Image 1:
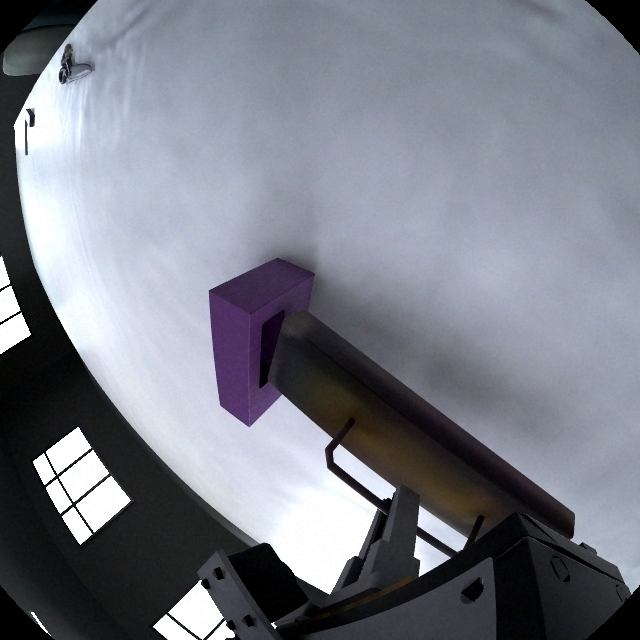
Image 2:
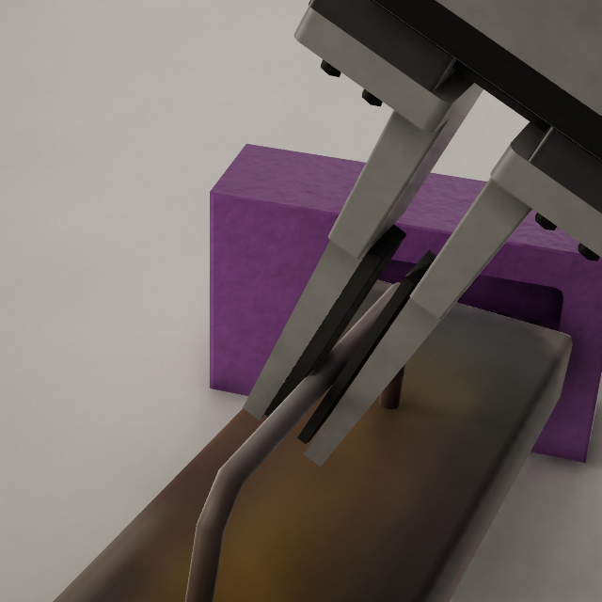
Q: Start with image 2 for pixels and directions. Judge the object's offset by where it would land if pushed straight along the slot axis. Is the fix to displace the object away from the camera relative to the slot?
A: No

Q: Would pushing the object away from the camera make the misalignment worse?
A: Yes

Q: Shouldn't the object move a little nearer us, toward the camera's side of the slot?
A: Yes

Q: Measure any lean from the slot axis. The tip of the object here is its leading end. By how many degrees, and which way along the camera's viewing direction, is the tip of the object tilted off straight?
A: 6° away from the camera

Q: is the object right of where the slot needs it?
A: yes

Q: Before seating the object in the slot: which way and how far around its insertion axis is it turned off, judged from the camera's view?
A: clockwise 3°

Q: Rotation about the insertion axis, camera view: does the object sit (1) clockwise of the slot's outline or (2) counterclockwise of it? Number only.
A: 1

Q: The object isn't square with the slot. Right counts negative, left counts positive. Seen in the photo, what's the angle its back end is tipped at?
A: 8°

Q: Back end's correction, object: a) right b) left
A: a

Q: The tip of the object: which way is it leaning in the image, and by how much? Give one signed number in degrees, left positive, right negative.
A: -8°
